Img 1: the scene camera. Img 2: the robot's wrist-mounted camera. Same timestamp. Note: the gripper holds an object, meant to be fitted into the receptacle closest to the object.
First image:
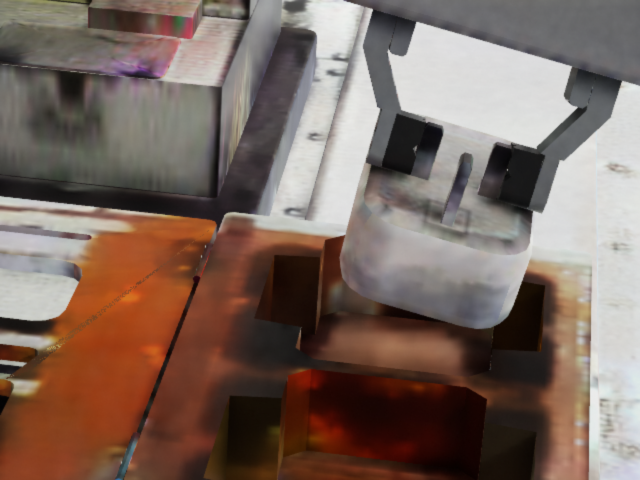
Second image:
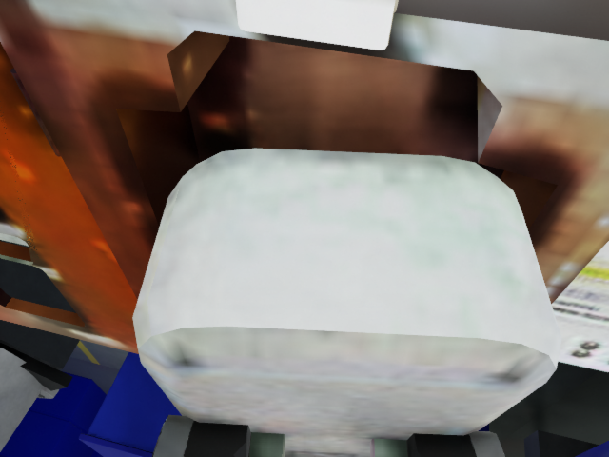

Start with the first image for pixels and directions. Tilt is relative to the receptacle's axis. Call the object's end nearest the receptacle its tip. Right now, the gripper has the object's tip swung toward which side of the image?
Left
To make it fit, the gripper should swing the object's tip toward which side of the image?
Right
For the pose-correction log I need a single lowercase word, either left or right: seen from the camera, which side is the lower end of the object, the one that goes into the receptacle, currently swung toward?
left
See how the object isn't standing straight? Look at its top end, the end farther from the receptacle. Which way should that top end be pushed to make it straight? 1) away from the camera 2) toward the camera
1
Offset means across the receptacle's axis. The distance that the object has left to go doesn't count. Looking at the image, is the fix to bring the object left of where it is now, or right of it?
The fix is to bring it left.
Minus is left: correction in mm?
-7 mm
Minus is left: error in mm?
7 mm
